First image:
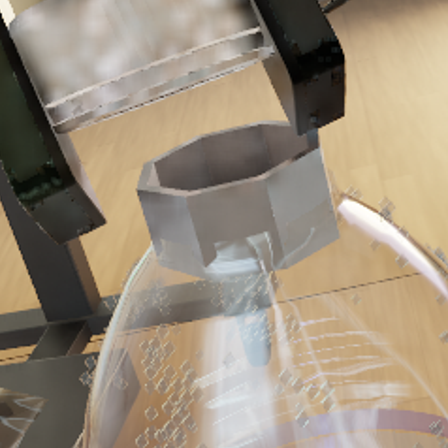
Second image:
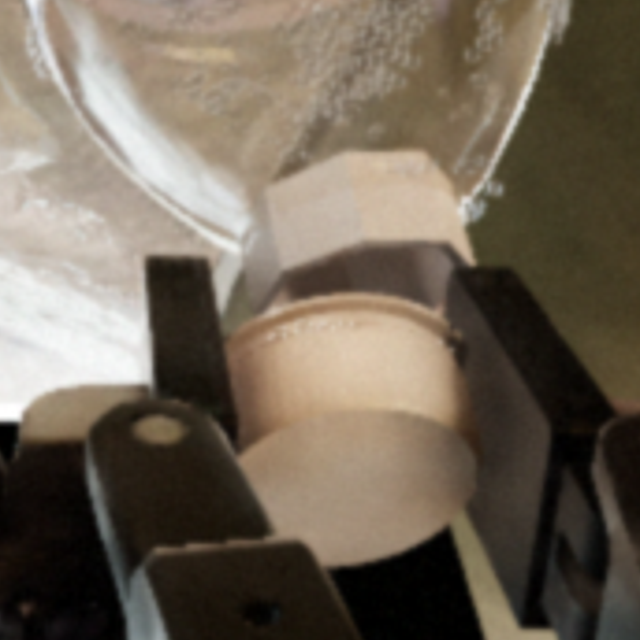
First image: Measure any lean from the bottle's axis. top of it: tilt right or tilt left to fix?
right
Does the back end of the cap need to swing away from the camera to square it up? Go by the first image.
No
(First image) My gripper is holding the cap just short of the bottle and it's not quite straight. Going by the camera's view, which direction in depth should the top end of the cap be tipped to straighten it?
Toward the camera
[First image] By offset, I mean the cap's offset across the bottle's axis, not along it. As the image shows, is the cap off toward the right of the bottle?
No
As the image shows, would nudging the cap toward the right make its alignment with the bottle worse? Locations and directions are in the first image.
No
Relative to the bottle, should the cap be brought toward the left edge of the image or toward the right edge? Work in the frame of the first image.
It should be brought toward the right edge.
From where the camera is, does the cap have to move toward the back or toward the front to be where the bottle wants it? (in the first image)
back
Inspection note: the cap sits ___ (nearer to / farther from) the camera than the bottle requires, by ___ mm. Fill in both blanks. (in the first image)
Nearer to, 2 mm
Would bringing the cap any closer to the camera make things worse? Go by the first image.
Yes
